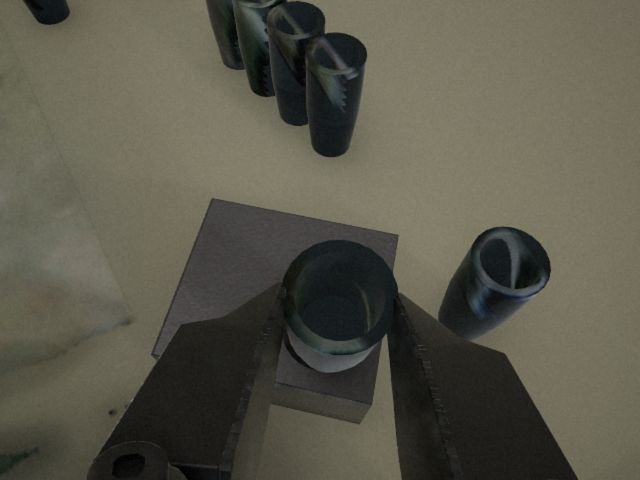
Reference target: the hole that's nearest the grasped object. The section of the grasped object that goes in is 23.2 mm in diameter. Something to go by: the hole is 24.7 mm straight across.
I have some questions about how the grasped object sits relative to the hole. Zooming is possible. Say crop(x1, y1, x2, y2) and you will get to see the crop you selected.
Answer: crop(200, 180, 450, 430)
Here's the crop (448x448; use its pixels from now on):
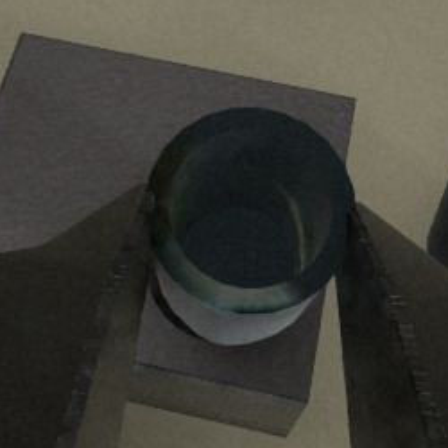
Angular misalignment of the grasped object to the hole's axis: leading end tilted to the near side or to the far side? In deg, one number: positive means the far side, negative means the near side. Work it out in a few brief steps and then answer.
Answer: If it were straight, the grasped object would be seen about 17° from end-on
It's seen about 10° from end-on
Its top leans 17 - 10 = 7° to the near side, so its leading end points to the far side
Answer: +7
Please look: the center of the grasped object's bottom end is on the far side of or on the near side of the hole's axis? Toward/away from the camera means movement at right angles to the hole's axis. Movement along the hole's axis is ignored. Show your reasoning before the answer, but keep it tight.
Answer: Leading end at [230, 287], hole at [220, 268]
Gap along the axis ≈ 1.3 mm
Pushed straight in, it lands at [230, 289]
Its miss has a component of 20.0 px to the near side
Scale that way ≈ 5.73 px/mm
Offset = 20.0 / 5.73 = 3.5 mm
Answer: near side
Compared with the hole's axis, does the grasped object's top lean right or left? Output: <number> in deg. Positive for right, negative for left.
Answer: +1
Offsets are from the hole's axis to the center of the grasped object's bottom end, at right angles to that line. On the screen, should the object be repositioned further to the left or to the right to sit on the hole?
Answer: It should be repositioned further to the left.
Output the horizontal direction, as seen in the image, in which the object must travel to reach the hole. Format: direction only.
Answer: left
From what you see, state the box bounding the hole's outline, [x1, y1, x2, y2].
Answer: [147, 200, 292, 341]
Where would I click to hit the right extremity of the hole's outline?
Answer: [292, 276]
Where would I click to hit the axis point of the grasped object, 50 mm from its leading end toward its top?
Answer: [249, 210]
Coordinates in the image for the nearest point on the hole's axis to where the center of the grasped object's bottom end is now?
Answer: [220, 266]
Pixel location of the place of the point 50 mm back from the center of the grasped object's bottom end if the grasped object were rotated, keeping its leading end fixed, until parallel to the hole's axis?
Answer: [247, 159]
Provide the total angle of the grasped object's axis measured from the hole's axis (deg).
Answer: 7°
